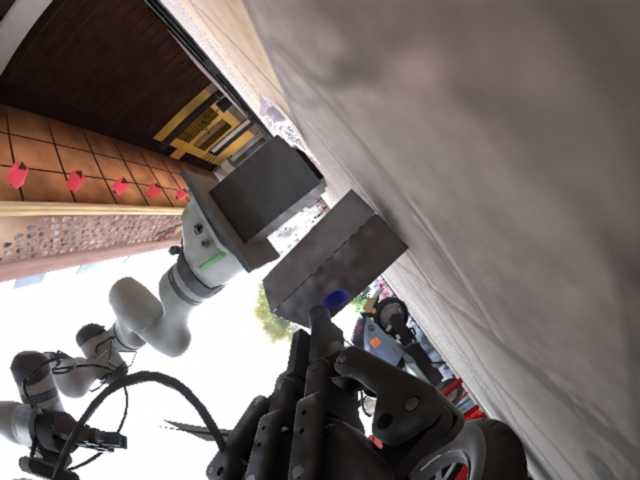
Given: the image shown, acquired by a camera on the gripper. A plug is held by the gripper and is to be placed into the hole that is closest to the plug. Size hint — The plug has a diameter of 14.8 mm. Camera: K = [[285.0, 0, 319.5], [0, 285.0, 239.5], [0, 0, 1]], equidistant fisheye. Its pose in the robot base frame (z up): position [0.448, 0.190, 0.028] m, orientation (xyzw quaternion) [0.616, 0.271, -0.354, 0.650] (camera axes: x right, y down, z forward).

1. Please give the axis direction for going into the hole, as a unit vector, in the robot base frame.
[-0.69, -0.72, 0.00]

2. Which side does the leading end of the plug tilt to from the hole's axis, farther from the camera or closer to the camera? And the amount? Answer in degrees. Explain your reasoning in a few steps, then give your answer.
Leading end at (318,310)
10 mm back along its center line: (320,321)
If it were straight, that would be at (323,320)
The difference has a component of 0.7 px closer to the camera
At about 0.87 px/mm, that's 0.7 / 0.87 = 0.8 mm
Its back end leans asin(0.8 / 10) = 5° that way, so its leading end points farther from the camera
=> 5° farther

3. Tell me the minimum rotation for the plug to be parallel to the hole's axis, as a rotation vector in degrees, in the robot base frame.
[-7, 6, -7]

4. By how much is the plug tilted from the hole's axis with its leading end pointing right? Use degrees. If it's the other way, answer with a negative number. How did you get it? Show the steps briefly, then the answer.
Leading end at (318,310)
10 mm back along its center line: (320,321)
If it were straight, that would be at (323,320)
The difference has a component of 2.7 px left
At about 1.47 px/mm, that's 2.7 / 1.47 = 1.8 mm
Its back end leans asin(1.8 / 10) = 10° that way, so its leading end points right
=> 10

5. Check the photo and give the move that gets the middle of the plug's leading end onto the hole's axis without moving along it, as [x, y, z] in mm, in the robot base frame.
[3.6, -3.5, -13.7]

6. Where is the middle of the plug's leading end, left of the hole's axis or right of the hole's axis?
left

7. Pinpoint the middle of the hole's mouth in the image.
(336,299)

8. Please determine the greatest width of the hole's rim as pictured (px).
23

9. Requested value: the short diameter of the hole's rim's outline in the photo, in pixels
14

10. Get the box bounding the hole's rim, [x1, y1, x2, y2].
[325, 290, 346, 307]

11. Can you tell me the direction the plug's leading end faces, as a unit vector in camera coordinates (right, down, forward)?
[-0.13, -0.55, 0.82]

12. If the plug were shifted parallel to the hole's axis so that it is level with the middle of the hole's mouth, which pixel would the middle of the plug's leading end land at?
(317,307)
